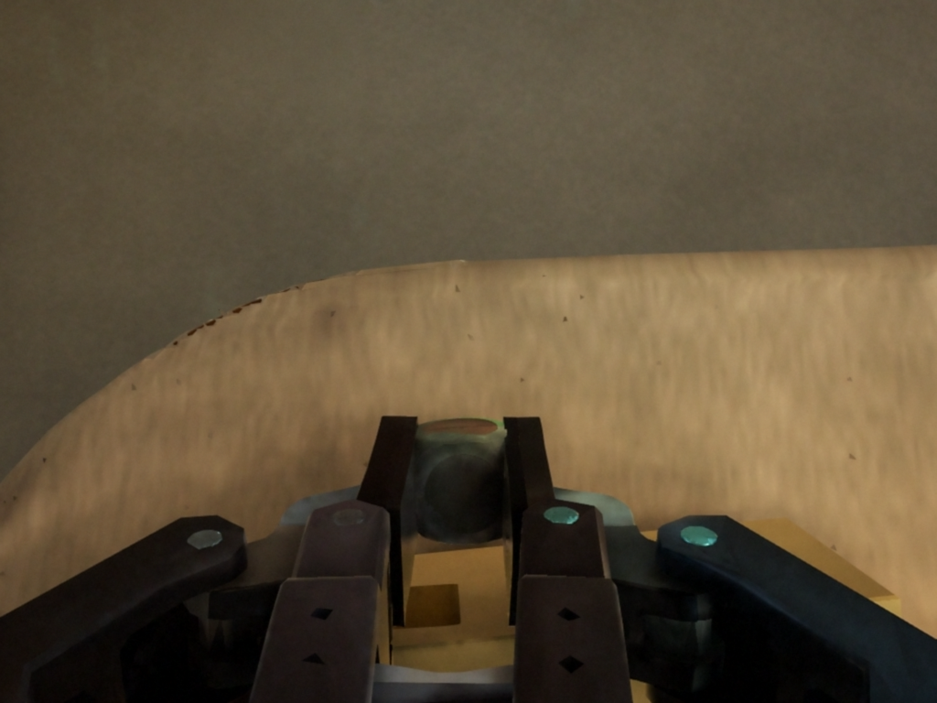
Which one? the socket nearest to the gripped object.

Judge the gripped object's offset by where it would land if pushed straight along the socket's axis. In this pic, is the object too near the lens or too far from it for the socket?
Too near
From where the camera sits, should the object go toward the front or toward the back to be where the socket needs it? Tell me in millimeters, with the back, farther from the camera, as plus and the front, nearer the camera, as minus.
+3 mm
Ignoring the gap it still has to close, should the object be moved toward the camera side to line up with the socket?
No
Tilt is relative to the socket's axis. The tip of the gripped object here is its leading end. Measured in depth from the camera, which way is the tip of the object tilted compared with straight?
Away from the camera
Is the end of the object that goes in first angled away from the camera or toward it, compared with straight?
away
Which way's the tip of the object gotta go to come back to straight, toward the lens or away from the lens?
Toward
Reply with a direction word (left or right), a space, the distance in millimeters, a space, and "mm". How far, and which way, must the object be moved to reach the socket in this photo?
left 14 mm
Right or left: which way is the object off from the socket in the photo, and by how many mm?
Right, 14 mm
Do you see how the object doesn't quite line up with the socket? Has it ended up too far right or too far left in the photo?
It's ended up too far right.
